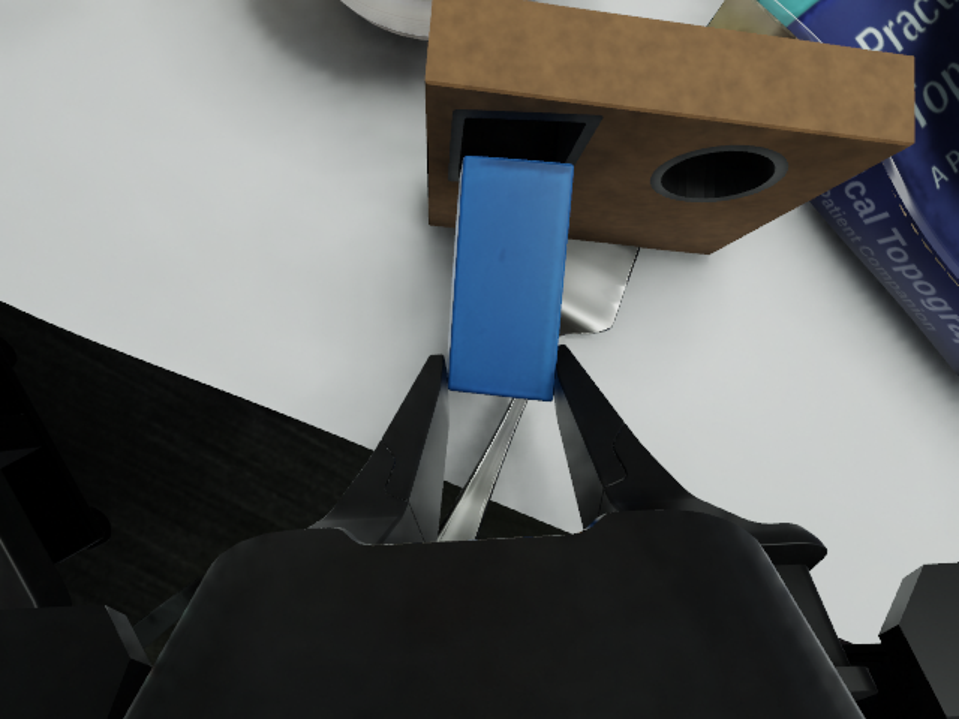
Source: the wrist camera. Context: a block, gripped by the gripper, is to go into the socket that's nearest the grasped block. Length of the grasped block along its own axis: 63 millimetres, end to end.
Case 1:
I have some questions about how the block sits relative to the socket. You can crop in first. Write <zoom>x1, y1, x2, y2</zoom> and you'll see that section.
<zoom>390, 0, 830, 440</zoom>
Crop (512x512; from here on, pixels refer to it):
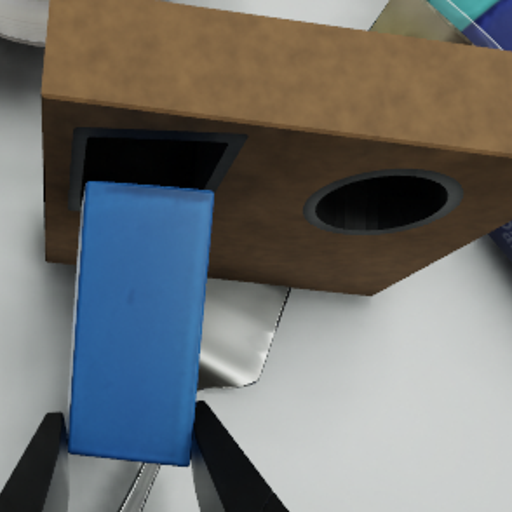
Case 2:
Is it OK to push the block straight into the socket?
Not yet. Swing the block's back end 11° towards the camera, pivoting on its leading end. Move the block 1 mm right and 3 mm towards the camera. Then guide it straight in.
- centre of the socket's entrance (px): [145, 178]
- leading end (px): [140, 200]
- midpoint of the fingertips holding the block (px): [120, 420]
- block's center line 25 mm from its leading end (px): [131, 301]
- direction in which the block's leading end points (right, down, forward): [0.08, -0.99, -0.11]
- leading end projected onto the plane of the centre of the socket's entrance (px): [141, 183]
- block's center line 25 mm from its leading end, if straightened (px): [133, 297]
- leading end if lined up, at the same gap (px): [143, 195]
